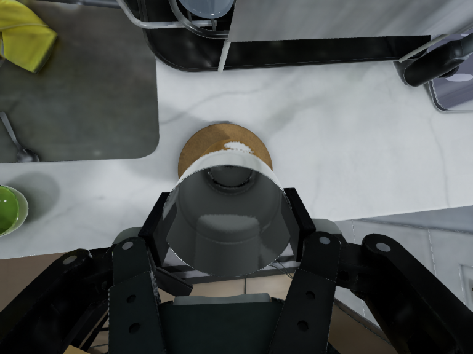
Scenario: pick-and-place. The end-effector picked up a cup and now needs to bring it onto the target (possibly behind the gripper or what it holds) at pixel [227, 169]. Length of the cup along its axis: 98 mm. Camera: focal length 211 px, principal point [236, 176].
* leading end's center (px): [230, 166]
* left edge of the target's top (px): [178, 167]
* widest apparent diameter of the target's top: 96 px
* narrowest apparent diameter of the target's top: 93 px
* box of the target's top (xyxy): [178, 123, 273, 217]
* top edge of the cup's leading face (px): [230, 141]
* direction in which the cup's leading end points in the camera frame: [-0.01, -0.36, 0.93]

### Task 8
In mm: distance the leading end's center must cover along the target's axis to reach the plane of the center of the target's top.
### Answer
Can't tell exactly when looking along the axis: roughly 6 to 29 mm. A look from the side would help.
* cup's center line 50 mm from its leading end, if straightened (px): [243, 156]
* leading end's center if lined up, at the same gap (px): [231, 166]
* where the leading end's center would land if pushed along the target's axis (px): [227, 169]

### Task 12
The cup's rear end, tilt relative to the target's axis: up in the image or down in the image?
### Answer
down

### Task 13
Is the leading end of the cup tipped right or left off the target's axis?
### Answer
right
